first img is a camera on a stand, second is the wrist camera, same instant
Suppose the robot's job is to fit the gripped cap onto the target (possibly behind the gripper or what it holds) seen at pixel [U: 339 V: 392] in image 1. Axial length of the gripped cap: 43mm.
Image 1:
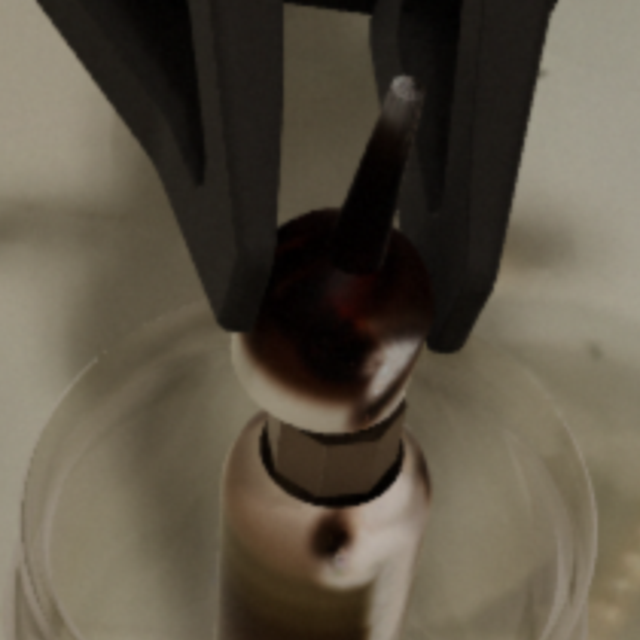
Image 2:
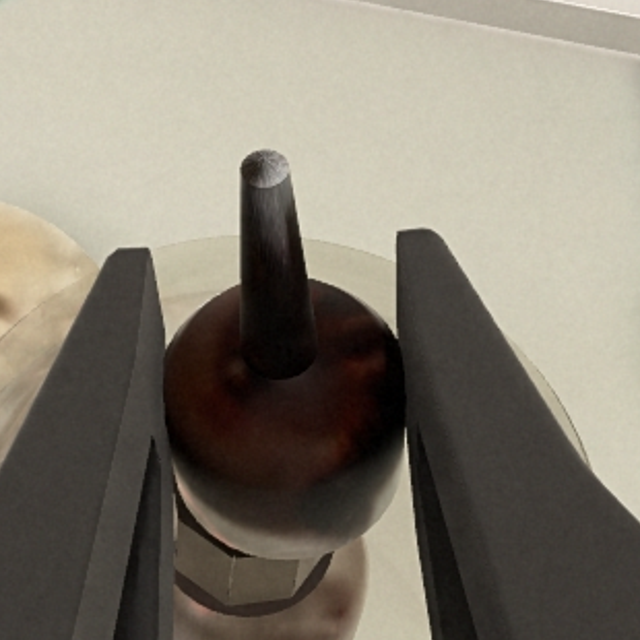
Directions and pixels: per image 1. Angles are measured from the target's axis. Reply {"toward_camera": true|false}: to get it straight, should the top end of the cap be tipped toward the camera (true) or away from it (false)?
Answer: {"toward_camera": true}
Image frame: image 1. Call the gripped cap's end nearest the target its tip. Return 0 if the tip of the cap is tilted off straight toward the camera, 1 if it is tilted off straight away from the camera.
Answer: 0
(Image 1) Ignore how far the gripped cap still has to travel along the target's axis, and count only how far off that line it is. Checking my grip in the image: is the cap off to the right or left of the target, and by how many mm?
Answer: Left, 3 mm
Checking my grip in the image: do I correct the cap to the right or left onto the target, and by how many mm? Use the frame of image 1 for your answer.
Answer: Right, 3 mm
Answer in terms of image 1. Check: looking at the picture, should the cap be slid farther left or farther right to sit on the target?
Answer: Farther right
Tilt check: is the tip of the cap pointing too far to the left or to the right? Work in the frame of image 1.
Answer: left
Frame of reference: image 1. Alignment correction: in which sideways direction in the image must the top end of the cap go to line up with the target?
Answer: Left
